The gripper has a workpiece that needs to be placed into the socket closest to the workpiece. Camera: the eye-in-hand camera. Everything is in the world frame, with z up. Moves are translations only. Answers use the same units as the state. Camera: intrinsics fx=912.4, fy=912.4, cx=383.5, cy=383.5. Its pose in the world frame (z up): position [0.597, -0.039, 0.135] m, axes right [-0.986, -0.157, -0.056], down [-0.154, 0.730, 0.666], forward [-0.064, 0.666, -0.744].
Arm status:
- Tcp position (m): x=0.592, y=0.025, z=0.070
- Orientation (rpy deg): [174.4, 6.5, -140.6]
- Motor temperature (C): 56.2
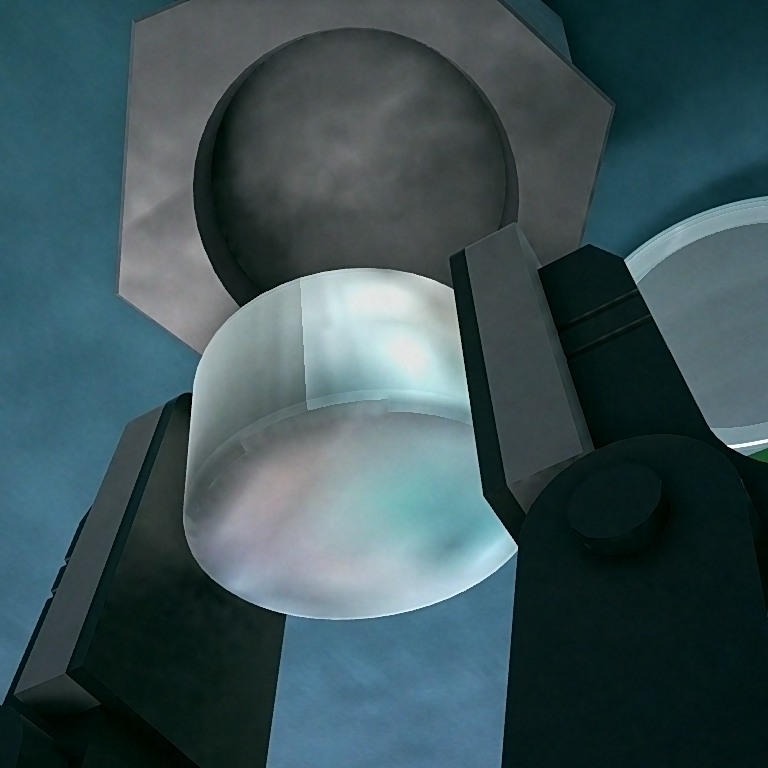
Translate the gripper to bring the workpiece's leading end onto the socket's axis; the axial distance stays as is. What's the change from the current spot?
x=0.002, y=-0.015, z=-0.006
